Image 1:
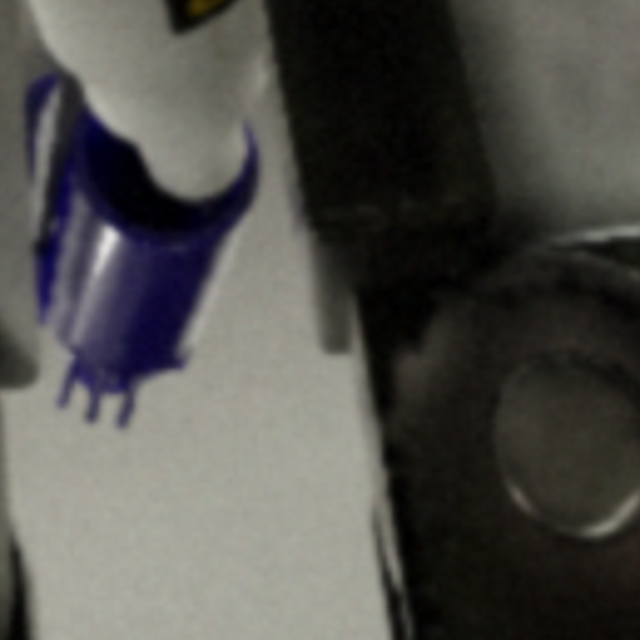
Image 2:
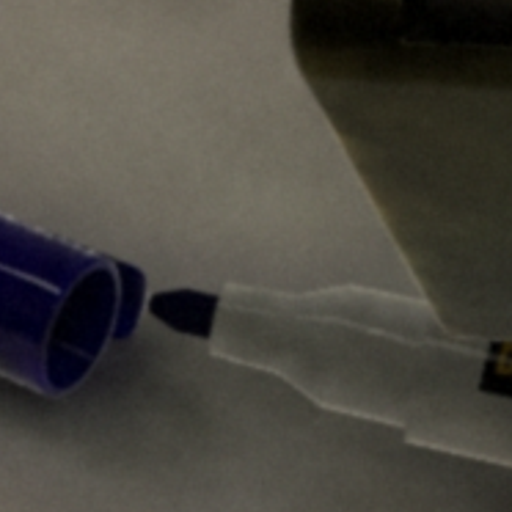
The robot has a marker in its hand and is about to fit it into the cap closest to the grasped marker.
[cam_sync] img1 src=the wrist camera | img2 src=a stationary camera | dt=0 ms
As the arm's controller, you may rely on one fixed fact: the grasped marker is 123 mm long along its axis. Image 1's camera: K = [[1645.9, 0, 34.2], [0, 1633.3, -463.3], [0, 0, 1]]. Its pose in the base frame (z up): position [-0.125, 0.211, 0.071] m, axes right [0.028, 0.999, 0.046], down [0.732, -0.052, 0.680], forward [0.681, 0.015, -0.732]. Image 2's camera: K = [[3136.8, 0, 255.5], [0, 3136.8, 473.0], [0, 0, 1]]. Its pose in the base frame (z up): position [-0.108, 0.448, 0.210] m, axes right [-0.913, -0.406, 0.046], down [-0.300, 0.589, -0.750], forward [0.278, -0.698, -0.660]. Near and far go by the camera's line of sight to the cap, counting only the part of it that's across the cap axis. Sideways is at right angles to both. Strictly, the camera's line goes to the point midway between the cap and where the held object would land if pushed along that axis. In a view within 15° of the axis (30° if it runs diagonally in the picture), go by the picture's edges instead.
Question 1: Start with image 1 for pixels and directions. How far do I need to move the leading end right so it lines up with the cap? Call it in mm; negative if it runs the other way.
-4.0
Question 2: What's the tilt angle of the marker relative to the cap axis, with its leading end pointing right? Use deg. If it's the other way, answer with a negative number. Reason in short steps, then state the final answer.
Leading end at (206, 199)
20 mm back along its center line: (172, 57)
If it were straight, that would be at (256, 58)
The difference has a component of 80.4 px left
At about 15.55 px/mm, that's 80.4 / 15.55 = 5.2 mm
Its back end leans asin(5.2 / 20) = 15° that way, so its leading end points right
So: 15
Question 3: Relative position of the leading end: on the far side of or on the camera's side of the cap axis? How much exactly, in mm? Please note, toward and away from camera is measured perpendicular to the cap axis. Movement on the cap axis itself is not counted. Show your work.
Image 1: leading end at (206, 199), cap at (165, 152)
Image 2: leading end at (147, 302), cap at (81, 328)
Let g be the gap along the axis, d the offset away from image 1's camera, and s the offset to the right in image 1
s ≈ 4.0 mm
In image 1 it looks -2.1 mm out along the axis: 0.48 g + 0.88 d - 0.03 s = -2.1
In image 2 it looks 5.0 mm out along the axis: 0.91 g + 0.15 d - 0.4 s = 5.0
Solving: g = 8.4 mm, d = -6.8 mm
So: 6.8 mm to the camera's side
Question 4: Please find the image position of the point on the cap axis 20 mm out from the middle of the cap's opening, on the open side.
(206, 20)
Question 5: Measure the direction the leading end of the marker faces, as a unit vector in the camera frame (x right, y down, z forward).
[0.18, 0.73, 0.65]
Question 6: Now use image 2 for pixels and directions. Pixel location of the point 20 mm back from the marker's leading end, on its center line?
(341, 346)
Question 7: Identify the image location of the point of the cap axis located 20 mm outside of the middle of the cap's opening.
(247, 399)
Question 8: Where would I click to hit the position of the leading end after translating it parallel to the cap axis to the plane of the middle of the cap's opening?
(77, 272)
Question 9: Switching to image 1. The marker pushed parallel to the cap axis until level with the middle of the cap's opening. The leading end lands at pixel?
(188, 249)
